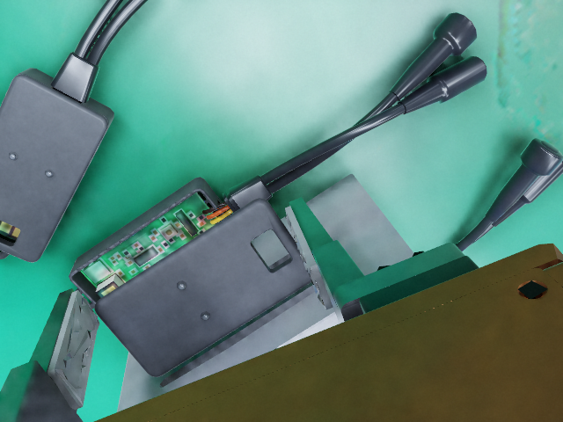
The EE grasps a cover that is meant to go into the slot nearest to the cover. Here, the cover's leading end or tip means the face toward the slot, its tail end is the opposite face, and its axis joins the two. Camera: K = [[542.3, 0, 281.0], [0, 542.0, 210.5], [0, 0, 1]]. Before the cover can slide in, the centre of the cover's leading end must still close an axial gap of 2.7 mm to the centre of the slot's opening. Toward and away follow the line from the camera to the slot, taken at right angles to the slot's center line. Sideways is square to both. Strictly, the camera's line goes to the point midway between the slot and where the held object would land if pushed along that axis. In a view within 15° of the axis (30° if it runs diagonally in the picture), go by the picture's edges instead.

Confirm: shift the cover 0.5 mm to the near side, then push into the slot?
No. Tilt the cover's tail end 3° left and 5° to the near side, pivoting on its leading end. Then make that move, and guide it straight in.

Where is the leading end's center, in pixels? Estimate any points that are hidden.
(235, 329)

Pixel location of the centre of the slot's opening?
(240, 335)

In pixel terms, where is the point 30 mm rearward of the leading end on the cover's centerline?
(184, 262)

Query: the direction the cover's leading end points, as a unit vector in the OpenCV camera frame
[0.53, 0.79, 0.30]

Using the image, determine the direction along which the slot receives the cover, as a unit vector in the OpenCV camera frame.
[0.54, 0.74, 0.40]

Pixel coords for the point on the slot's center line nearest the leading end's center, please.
(236, 330)

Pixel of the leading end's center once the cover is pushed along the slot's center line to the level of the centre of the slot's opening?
(240, 335)

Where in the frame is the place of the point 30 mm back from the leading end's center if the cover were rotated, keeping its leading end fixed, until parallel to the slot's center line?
(182, 268)
